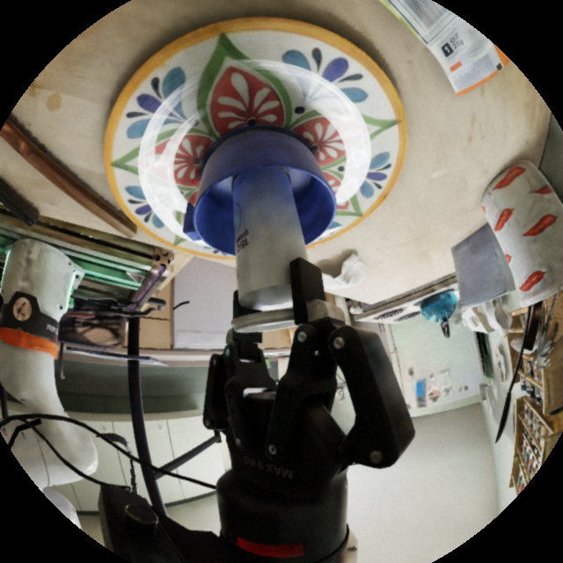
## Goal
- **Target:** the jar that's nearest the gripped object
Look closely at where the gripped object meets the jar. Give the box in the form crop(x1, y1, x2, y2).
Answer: crop(180, 220, 330, 370)
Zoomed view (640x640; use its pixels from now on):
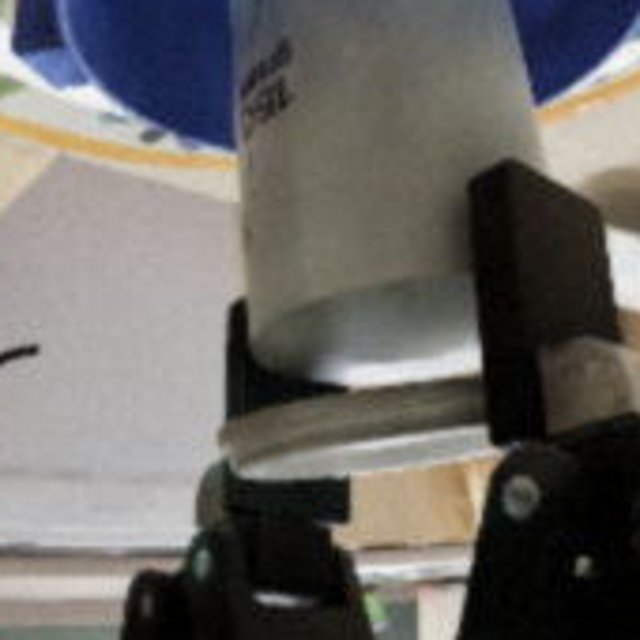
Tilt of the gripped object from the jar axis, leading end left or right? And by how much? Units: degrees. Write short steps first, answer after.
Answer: Leading end at (395, 413)
10 mm back along its center line: (405, 483)
If it were straight, that would be at (404, 482)
The difference has a component of 0.7 px right
At about 7.21 px/mm, that's 0.7 / 7.21 = 0.1 mm
Its back end leans asin(0.1 / 10) = 1° that way, so its leading end points left
Answer: Left, 1°
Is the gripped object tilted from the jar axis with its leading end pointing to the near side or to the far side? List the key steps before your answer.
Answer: If it were straight, the gripped object would be seen about 77° from end-on
It's seen about 82° from end-on
Its back end leans 82 - 77 = 5° to the far side, so its leading end points to the near side
Answer: Near side
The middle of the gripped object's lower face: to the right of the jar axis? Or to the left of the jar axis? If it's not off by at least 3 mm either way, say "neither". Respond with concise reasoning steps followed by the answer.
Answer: Leading end at (395, 413), jar at (416, 338)
Gap along the axis ≈ 12.1 mm
Pushed straight on, it lands at (384, 333)
Its miss has a component of 31.3 px left
Scale that way ≈ 6.8 px/mm
Offset = 31.3 / 6.8 = 4.6 mm
Answer: Left
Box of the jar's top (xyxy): [251, 275, 580, 384]
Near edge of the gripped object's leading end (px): (387, 384)
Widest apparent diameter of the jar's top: 332 px
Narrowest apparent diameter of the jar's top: 101 px
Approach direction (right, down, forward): [-0.14, -0.92, 0.38]
